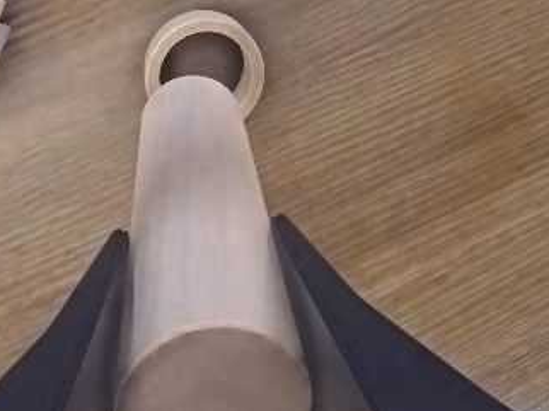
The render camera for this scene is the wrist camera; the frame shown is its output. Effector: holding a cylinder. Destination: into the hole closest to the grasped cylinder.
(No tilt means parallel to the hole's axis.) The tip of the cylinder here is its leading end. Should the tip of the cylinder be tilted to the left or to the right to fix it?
The tip should be tilted to the left.
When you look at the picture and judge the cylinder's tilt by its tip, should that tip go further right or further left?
The tip should go further left.
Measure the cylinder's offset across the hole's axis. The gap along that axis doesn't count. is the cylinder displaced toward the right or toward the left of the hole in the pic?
toward the left
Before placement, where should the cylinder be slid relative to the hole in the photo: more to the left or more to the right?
It should be slid more to the right.
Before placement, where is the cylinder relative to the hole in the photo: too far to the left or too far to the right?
It's too far to the left.
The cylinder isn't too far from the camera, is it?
Yes, it is.
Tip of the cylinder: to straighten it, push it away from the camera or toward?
Away
